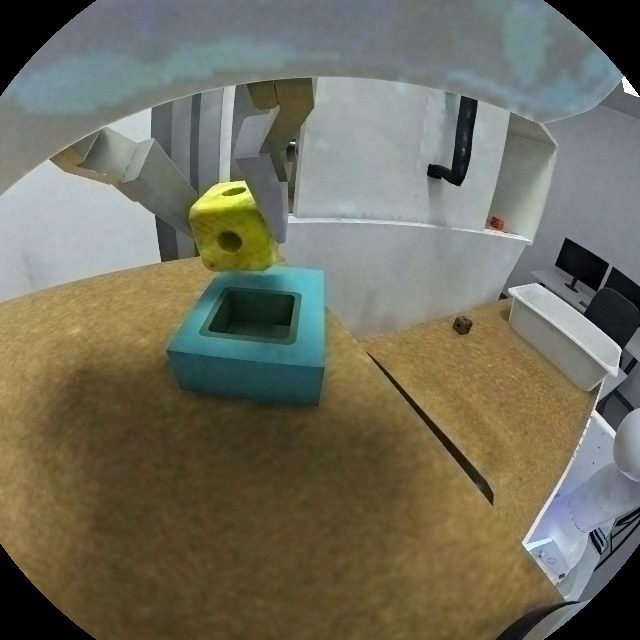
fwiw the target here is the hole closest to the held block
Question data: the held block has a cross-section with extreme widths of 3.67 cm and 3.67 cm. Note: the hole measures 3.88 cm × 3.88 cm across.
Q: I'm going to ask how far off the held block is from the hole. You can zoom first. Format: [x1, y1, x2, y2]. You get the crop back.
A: [130, 190, 370, 430]
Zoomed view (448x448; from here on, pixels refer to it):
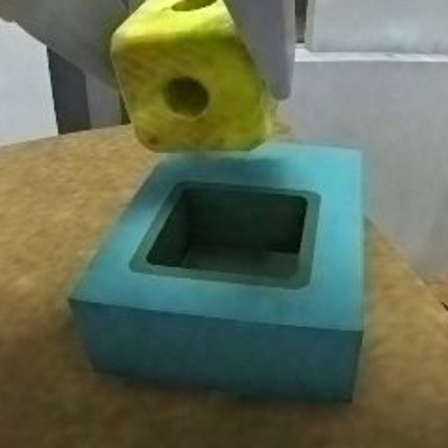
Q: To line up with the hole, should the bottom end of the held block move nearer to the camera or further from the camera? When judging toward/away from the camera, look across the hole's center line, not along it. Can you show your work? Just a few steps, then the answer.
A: Lower end at (216, 118), hole at (232, 226)
Gap along the axis ≈ 21.7 mm
Pushed straight in, it lands at (218, 183)
Its miss has a component of 44.1 px further from the camera
Scale that way ≈ 1.79 px/mm
Offset = 44.1 / 1.79 = 24.6 mm
Answer: nearer
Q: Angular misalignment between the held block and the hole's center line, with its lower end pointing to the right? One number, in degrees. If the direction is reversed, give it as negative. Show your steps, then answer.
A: Lower end at (216, 118)
30 mm back along its center line: (198, 25)
If it were straight, that would be at (216, 18)
The difference has a component of 17.7 px to the left
At about 3.73 px/mm, that's 17.7 / 3.73 = 4.7 mm
Its tail end leans asin(4.7 / 30) = 9° that way, so its lower end points to the right
Answer: 9
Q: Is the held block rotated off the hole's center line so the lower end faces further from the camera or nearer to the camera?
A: further
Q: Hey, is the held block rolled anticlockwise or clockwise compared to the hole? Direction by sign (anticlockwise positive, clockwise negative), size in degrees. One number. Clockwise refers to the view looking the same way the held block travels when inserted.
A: -1
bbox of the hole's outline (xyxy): [142, 186, 308, 279]
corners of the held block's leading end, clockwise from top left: (179, 90), (285, 86), (265, 155), (141, 157)
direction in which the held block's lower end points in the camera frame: [0.01, 0.68, 0.74]
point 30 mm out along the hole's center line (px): (229, 124)
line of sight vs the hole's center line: 56°
